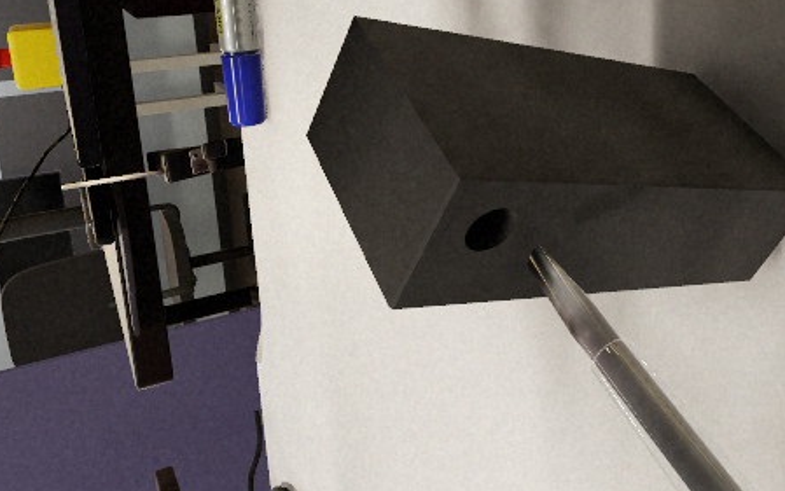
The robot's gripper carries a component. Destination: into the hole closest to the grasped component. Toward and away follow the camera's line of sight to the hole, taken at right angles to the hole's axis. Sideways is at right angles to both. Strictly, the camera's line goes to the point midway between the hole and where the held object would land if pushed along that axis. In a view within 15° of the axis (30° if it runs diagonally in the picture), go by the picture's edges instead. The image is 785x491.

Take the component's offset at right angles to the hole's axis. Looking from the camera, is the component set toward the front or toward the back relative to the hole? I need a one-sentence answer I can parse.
It is set toward the back.
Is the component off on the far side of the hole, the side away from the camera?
Yes
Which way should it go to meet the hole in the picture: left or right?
Left
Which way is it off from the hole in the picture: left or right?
Right
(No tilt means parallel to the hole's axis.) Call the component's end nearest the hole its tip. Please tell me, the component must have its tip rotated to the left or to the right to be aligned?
To the right.
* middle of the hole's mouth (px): [491, 230]
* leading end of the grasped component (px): [533, 254]
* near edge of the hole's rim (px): [481, 215]
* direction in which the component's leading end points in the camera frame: [-0.50, -0.57, 0.65]
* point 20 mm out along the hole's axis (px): [594, 391]
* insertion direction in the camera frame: [-0.46, -0.60, 0.65]
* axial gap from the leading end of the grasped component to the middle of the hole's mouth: 2.3 mm
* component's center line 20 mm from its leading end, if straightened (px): [641, 415]
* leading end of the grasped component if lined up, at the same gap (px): [501, 245]
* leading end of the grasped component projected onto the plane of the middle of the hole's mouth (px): [522, 239]
